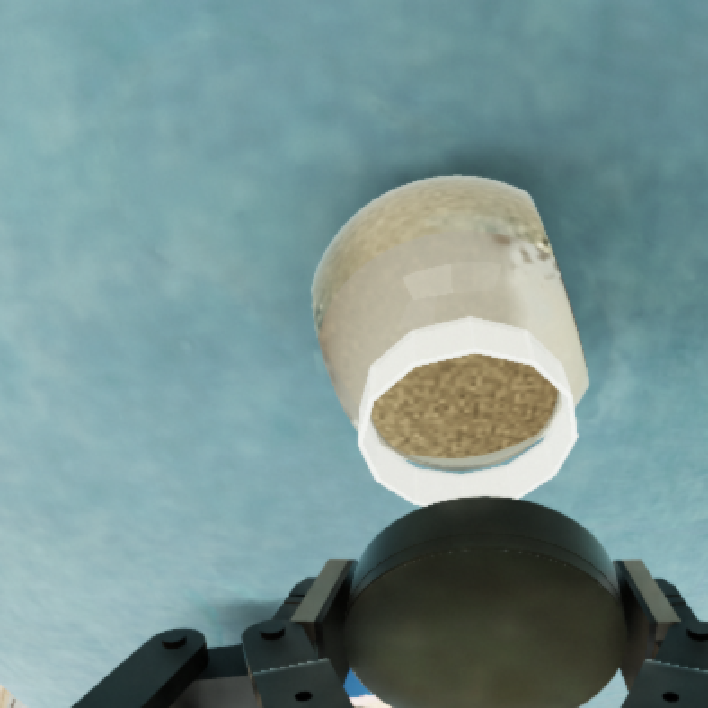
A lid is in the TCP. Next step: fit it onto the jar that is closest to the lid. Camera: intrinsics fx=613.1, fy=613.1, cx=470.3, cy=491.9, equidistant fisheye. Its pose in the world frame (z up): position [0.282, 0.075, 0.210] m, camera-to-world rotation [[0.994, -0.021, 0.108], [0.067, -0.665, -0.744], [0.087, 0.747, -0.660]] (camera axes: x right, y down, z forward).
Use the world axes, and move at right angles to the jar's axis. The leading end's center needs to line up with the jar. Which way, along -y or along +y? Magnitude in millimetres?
+y, 17.9 mm

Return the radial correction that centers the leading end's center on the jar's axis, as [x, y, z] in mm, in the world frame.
[-1.7, 17.9, 0.0]

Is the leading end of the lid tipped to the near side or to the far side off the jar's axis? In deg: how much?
Far side, 13 degrees

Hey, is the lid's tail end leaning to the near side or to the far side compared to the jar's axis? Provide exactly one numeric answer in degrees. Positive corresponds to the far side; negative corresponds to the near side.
-13

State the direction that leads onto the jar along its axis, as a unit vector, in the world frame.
[0.00, 0.00, -1.00]

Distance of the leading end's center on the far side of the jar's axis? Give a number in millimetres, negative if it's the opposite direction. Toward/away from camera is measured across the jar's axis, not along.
17.9

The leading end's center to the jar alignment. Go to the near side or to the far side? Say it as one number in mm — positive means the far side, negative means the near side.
-17.9

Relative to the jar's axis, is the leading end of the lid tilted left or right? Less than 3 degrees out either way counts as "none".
Right

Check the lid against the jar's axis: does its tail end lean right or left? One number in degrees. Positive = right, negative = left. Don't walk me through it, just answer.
-5

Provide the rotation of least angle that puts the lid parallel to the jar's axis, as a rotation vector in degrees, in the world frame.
[12, 7, 0]

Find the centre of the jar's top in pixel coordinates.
(469, 439)

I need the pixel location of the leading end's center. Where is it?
(485, 602)

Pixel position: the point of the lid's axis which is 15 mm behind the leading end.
(484, 649)

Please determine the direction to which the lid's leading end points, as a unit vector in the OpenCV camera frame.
[0.02, -0.58, 0.81]

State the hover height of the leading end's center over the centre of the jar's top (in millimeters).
38.7 mm

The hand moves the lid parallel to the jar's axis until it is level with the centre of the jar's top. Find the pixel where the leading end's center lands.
(471, 485)

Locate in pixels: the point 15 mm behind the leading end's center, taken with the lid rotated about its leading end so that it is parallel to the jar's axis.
(491, 657)
